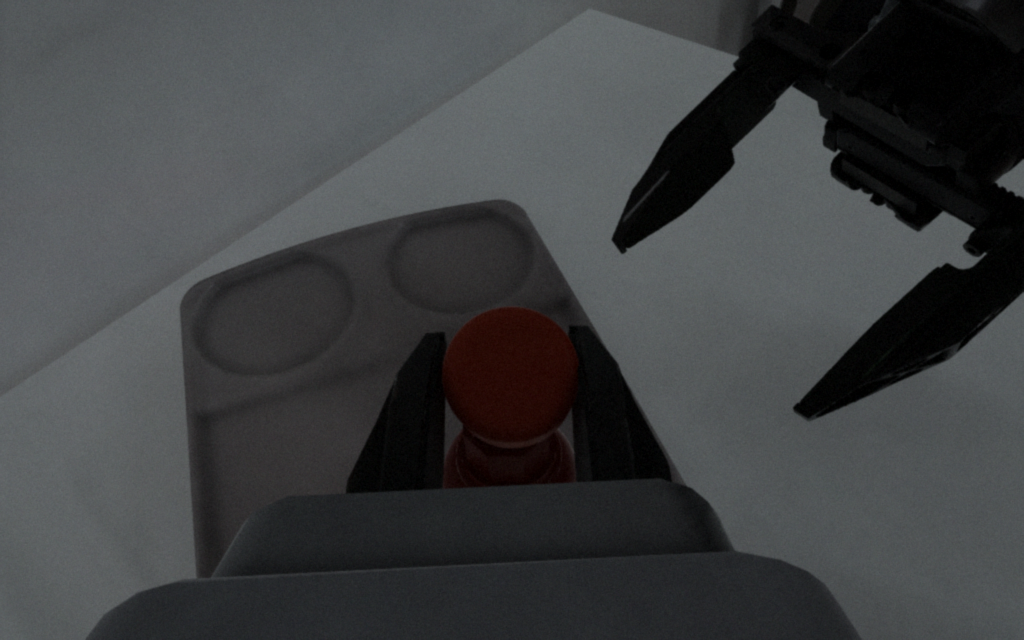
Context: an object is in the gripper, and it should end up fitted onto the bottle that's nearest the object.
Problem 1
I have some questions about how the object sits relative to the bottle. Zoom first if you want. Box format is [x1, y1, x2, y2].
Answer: [380, 220, 680, 520]
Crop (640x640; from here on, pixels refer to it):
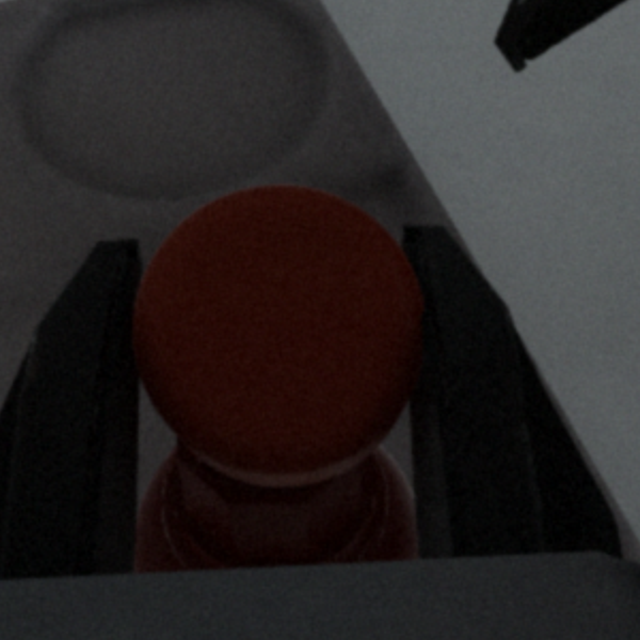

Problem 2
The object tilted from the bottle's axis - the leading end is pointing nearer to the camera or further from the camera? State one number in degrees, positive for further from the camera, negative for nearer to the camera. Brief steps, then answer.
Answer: Leading end at (282, 353)
20 mm back along its center line: (278, 321)
If it were straight, that would be at (276, 247)
The difference has a component of 63.6 px nearer to the camera
At about 7.85 px/mm, that's 63.6 / 7.85 = 8.1 mm
Its back end leans asin(8.1 / 20) = 24° that way, so its leading end points further from the camera
So: 24

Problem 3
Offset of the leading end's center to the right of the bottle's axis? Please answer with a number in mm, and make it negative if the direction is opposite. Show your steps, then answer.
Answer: Leading end at (282, 353), bottle at (269, 419)
Gap along the axis ≈ 19.7 mm
Pushed straight on, it lands at (287, 439)
Its miss has a component of 16.5 px to the right
Scale that way ≈ 7.84 px/mm
Offset = 16.5 / 7.84 = 2.1 mm
So: 2.1

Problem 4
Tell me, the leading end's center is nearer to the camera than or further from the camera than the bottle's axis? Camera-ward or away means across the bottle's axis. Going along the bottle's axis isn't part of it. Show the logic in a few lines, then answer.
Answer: Leading end at (282, 353), bottle at (269, 419)
Gap along the axis ≈ 19.7 mm
Pushed straight on, it lands at (287, 439)
Its miss has a component of 20.7 px nearer to the camera
Scale that way ≈ 6.86 px/mm
Offset = 20.7 / 6.86 = 3.0 mm
So: nearer

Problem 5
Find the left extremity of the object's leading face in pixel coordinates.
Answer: (151, 363)

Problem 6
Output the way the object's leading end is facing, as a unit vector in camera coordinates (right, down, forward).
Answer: [0.02, 0.26, 0.96]
